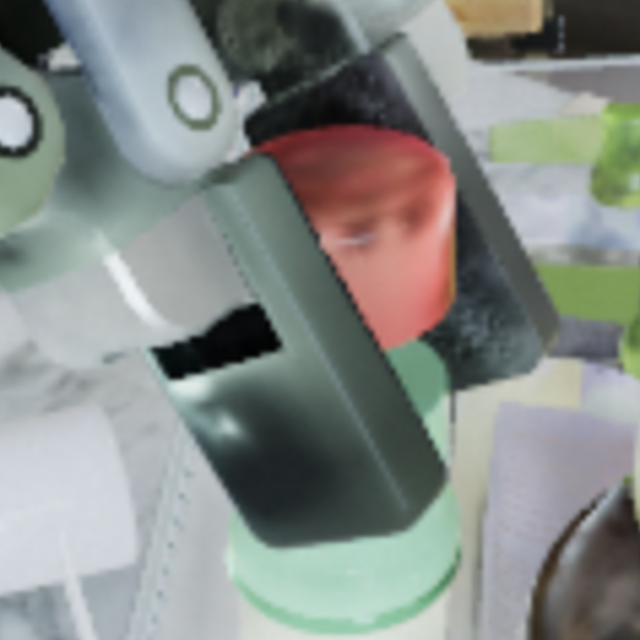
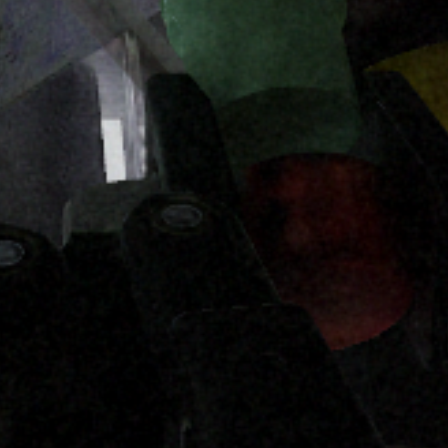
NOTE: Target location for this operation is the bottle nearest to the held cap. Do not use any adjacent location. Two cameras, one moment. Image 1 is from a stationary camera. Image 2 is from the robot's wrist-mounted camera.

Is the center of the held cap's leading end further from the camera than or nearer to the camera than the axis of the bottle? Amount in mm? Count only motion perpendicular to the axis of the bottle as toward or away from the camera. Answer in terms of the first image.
further, 0.2 mm

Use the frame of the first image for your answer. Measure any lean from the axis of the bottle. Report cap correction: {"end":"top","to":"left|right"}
{"end":"top","to":"right"}

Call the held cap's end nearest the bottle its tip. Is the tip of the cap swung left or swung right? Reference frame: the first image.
It's swung right.

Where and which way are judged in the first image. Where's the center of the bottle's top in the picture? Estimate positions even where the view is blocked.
(342, 379)

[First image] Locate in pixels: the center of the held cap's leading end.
(339, 292)

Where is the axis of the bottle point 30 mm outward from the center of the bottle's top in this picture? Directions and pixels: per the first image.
(332, 114)

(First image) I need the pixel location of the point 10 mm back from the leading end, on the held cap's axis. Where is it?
(332, 203)

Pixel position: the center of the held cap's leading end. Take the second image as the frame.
(296, 207)

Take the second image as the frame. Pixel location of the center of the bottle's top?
(280, 136)

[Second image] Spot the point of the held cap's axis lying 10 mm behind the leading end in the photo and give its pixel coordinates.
(312, 281)

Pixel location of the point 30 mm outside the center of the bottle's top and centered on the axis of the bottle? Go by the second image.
(327, 365)

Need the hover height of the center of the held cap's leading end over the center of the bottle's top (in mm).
10.4 mm

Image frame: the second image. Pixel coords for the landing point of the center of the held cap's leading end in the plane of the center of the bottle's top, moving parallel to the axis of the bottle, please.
(281, 135)

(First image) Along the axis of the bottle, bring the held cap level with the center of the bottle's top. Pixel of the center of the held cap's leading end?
(342, 377)

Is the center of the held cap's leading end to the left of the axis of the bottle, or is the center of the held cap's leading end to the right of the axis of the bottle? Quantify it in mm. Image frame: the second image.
right, 0.2 mm
